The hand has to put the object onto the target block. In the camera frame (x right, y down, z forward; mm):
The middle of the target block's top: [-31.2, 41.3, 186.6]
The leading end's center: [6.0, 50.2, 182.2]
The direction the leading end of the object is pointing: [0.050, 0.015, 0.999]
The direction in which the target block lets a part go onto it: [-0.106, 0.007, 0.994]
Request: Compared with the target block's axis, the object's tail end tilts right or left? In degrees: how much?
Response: Left, 9°

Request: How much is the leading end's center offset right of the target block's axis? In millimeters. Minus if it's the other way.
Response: 36.6

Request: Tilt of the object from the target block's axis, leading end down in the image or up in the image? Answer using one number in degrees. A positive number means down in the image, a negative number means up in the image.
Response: 0

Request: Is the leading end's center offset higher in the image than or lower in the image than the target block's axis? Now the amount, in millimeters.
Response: Lower, 9.0 mm
